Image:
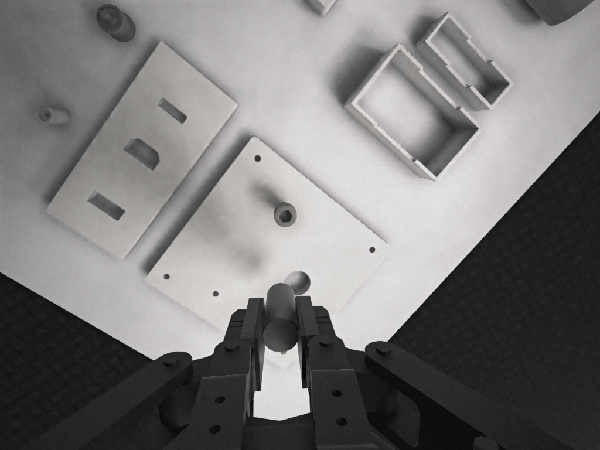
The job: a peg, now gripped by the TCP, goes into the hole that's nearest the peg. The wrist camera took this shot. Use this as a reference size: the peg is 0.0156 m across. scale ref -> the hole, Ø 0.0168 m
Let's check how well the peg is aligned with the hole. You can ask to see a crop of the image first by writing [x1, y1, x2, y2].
[210, 230, 360, 380]
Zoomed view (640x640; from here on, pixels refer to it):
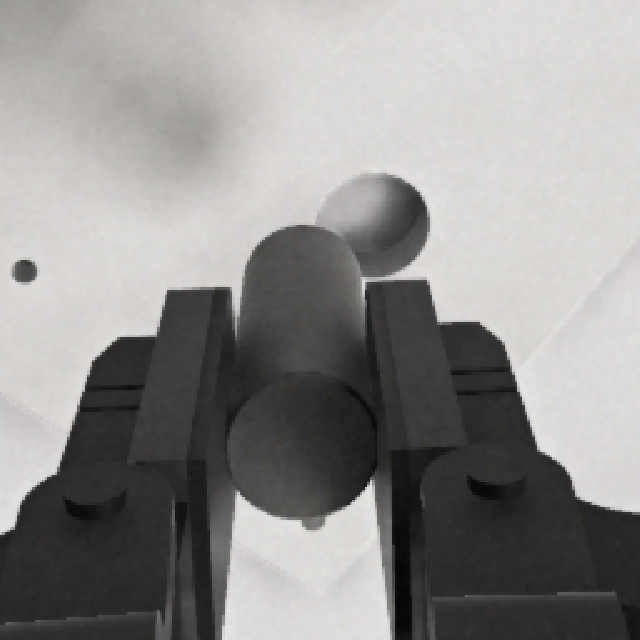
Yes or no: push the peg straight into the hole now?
No. Swing the peg's tail end 7° further from the camera, pivoting on its leading end. Shift the peg 10.8 mm to the right and 3.8 mm further from the camera. Then slide it straight in.
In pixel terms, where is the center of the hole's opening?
x=372, y=226
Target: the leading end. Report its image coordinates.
x=302, y=281
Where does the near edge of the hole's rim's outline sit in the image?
x=365, y=173
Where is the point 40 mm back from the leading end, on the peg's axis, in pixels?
x=302, y=409
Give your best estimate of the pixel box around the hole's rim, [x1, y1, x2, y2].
[315, 173, 428, 278]
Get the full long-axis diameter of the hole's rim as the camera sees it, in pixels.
114 px
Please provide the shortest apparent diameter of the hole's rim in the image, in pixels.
104 px
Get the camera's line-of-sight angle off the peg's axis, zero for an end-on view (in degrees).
19°
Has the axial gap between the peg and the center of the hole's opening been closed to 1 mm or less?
No
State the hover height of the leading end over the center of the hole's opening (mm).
21.6 mm
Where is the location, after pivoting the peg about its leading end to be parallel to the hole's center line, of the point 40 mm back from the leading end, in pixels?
x=318, y=452
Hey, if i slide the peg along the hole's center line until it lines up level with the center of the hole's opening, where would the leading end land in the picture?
x=296, y=214
